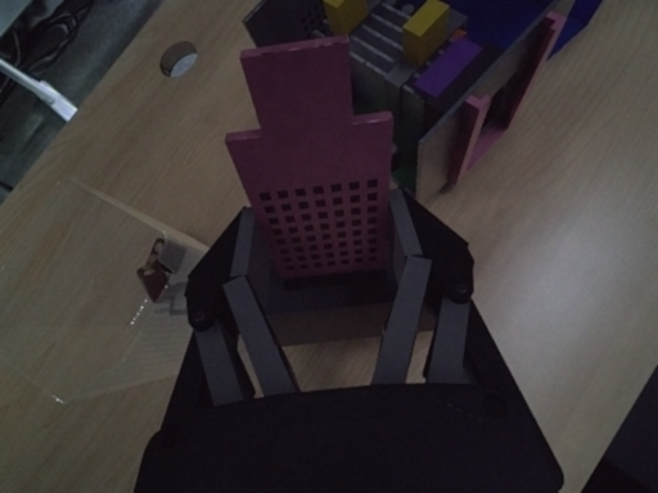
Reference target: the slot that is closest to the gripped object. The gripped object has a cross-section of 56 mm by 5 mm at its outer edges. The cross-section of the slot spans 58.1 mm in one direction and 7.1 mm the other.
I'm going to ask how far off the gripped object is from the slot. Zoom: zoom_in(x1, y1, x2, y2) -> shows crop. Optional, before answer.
zoom_in(160, 0, 540, 380)
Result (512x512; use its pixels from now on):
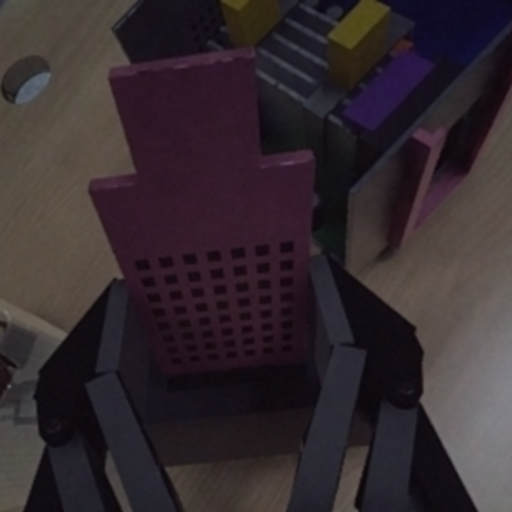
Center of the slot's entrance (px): (235, 377)
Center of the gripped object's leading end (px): (233, 365)
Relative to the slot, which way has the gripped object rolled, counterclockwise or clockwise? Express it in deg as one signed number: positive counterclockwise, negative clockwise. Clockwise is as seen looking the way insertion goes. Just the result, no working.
0
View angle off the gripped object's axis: 35°
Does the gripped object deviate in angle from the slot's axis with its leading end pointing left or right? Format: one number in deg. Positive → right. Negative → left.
0
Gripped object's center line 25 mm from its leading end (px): (226, 326)
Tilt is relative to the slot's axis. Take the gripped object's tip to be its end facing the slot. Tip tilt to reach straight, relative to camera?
4° toward the camera.
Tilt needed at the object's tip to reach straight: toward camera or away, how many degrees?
Toward, 4°
